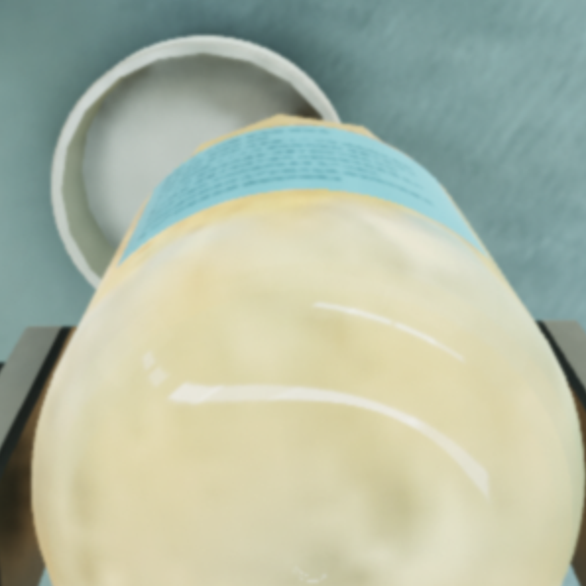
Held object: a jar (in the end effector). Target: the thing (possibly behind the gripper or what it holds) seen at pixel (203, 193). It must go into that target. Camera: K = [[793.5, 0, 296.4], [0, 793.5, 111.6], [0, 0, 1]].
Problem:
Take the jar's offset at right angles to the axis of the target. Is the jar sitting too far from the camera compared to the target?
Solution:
Yes
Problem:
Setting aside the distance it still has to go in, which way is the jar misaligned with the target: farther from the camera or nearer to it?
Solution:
Farther
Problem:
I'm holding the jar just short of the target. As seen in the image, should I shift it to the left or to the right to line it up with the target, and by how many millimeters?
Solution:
To the left, 21.7 mm
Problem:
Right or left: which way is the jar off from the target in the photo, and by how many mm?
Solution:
Right, 21.7 mm
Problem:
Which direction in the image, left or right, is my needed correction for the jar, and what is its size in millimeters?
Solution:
Left, 21.7 mm
